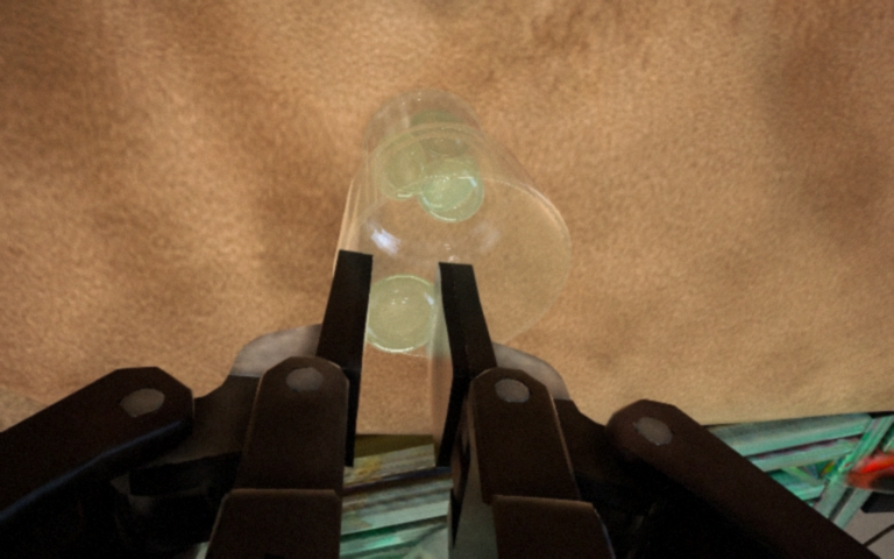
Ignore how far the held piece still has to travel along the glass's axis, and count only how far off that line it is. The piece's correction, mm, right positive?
12.7 mm

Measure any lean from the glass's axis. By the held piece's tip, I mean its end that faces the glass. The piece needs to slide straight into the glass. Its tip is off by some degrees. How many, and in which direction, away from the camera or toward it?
10.8 degrees, away from the camera.

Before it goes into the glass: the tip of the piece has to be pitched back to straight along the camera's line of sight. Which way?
Toward the lens

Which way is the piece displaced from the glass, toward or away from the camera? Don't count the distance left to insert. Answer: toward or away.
away

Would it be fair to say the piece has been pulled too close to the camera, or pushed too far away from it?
pushed

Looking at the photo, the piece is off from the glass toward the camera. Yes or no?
No
